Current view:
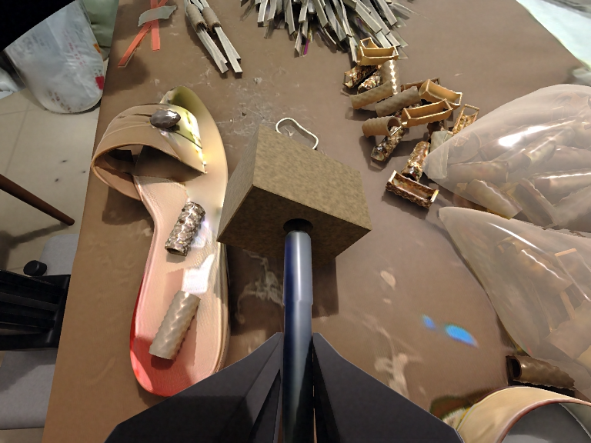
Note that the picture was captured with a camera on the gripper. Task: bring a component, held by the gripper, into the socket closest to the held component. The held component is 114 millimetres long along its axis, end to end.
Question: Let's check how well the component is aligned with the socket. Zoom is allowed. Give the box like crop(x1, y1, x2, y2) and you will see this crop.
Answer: crop(210, 210, 370, 370)
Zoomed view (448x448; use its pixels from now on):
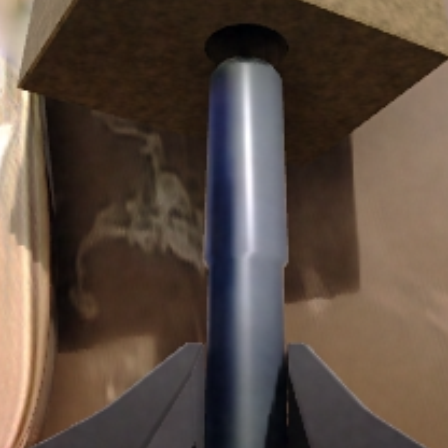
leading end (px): (245,69)
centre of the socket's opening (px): (246,49)
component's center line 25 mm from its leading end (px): (245,203)
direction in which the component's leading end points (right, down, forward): [0.00, -0.85, 0.52]
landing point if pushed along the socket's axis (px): (245,61)
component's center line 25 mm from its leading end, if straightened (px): (248,197)
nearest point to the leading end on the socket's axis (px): (246,57)
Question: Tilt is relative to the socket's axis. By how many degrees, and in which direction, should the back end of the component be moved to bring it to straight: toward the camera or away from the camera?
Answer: 6°, toward the camera
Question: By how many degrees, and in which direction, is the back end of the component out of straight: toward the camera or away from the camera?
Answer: 6°, away from the camera
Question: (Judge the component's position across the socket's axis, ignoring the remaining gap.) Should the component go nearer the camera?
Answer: Yes
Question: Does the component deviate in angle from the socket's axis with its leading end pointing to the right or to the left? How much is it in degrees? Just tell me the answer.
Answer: 1 degree right
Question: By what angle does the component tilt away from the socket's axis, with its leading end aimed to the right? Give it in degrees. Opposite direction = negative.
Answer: 1
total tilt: 7 degrees
